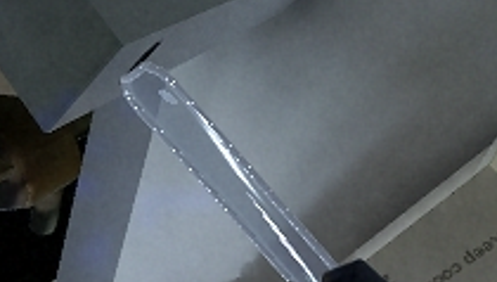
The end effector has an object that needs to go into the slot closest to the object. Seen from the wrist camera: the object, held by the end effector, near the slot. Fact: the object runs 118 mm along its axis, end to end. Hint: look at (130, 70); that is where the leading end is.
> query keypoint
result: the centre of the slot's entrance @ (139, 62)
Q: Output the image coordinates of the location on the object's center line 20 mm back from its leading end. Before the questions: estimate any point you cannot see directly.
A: (211, 160)
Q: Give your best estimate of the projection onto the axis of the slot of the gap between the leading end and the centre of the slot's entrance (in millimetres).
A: 1
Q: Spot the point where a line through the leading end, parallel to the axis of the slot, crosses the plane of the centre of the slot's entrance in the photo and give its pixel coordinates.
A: (125, 63)
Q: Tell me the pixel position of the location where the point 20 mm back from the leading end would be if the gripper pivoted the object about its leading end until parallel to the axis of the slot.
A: (207, 172)
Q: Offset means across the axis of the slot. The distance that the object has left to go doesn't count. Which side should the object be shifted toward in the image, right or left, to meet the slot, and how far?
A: Right, 2 mm
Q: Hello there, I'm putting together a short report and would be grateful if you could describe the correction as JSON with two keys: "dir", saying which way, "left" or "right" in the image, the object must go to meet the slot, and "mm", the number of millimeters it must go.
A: {"dir": "right", "mm": 2}
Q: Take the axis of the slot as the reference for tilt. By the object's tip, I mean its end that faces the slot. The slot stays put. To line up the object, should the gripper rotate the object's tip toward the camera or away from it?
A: Rotate the tip 19° away from the camera.
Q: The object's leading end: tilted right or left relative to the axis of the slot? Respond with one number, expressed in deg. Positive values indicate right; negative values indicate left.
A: -4
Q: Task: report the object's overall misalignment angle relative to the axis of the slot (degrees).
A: 20
